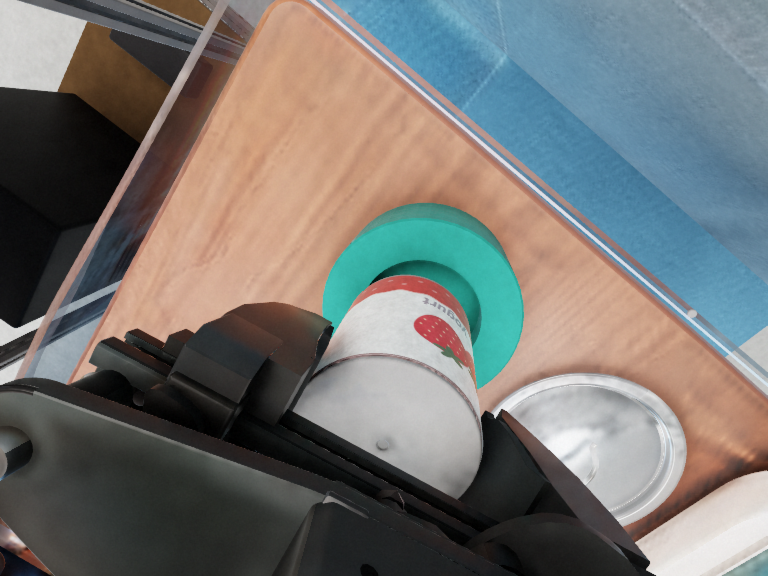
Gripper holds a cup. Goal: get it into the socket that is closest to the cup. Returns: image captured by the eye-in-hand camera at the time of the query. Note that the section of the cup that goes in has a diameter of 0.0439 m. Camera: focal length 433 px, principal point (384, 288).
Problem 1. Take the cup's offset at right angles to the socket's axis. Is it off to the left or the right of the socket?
left

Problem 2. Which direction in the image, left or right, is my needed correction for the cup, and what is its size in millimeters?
Right, 3.7 mm

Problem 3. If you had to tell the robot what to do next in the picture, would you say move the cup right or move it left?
I'd say move it right.
